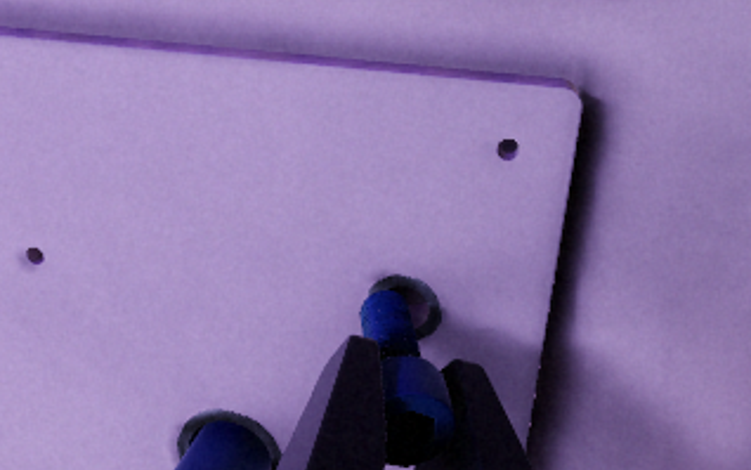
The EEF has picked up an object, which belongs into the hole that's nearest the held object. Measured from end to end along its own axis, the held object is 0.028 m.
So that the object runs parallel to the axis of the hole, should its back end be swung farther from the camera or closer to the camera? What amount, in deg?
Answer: 1° closer

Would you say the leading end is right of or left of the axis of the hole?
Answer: left

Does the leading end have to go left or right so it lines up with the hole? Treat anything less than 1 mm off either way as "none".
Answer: right

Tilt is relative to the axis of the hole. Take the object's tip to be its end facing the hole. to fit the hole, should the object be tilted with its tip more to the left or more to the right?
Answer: right
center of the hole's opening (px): [402, 309]
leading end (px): [384, 309]
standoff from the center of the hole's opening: 0.33 cm
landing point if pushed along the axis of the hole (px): [387, 299]
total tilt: 18°
